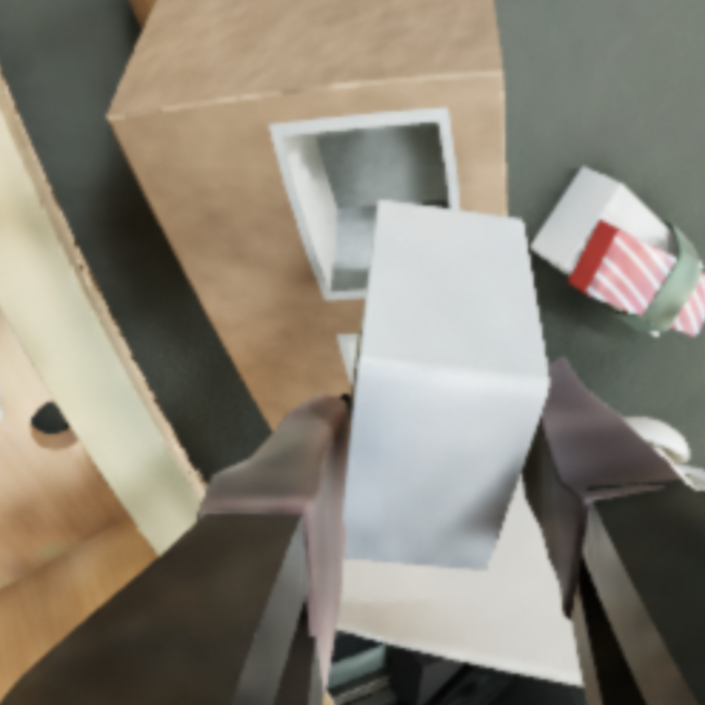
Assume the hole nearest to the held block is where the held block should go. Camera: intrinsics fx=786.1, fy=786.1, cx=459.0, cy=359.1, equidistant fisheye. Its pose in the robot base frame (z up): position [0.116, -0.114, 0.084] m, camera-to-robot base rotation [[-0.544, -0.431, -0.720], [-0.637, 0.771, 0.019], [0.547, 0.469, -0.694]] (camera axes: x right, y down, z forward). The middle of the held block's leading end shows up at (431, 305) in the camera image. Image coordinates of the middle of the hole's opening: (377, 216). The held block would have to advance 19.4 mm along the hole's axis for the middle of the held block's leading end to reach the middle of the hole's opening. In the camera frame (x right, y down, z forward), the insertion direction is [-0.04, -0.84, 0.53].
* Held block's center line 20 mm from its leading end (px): (431, 391)
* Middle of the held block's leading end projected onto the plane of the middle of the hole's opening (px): (429, 216)
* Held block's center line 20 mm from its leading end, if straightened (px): (434, 416)
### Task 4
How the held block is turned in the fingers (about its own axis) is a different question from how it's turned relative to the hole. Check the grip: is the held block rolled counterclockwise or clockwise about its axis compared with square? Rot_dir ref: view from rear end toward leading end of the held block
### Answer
Clockwise
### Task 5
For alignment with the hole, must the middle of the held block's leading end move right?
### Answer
No
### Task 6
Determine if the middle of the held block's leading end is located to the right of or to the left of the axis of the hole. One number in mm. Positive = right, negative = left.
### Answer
9
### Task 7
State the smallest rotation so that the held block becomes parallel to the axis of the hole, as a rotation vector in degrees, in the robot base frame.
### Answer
[-8, -11, 9]
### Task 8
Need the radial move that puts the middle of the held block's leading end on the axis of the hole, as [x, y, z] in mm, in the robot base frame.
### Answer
[5.3, 5.8, -4.6]
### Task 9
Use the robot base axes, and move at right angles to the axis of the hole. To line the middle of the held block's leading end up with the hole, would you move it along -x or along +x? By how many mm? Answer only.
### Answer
+x, 5 mm
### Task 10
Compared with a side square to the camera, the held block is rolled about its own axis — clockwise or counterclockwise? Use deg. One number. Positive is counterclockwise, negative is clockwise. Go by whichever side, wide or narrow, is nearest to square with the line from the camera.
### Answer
-8
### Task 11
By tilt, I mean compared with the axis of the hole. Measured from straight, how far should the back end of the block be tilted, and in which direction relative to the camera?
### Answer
17°, away from the camera
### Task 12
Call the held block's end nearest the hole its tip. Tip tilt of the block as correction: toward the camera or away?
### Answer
As correction, the tip should be tilted 17° toward the camera.
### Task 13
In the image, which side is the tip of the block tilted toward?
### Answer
Right
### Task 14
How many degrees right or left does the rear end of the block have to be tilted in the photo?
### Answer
2° right.
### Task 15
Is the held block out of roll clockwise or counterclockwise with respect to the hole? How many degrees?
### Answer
Clockwise, 14°
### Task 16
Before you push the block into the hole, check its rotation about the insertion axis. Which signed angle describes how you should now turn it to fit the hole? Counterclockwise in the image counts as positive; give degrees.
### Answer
+14°
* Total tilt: 17°
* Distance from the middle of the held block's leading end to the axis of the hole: 9 mm
